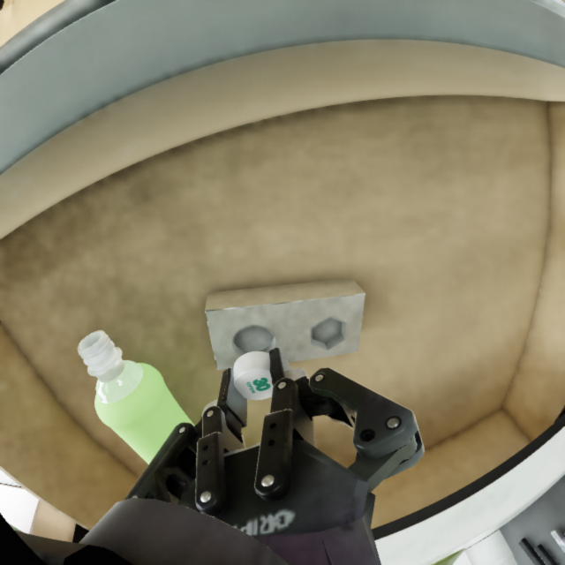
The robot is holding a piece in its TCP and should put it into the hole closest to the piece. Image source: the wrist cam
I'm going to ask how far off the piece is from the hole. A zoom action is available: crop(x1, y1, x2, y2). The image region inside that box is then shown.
crop(210, 320, 310, 420)
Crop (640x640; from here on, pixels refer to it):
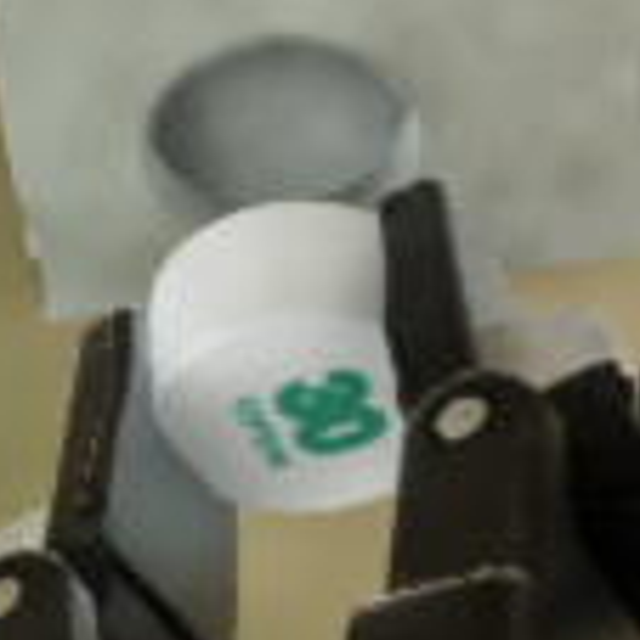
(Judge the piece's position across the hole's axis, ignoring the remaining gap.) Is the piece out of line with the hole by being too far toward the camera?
No
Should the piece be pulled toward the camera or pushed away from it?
pulled
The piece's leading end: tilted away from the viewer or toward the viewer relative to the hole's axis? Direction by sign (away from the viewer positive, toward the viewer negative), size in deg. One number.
-2
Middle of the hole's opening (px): (280, 150)
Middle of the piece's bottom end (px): (296, 309)
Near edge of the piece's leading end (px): (283, 201)
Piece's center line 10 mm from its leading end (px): (304, 377)
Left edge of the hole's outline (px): (140, 165)
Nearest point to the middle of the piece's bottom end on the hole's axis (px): (296, 280)
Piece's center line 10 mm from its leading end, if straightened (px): (305, 375)
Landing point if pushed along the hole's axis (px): (280, 179)
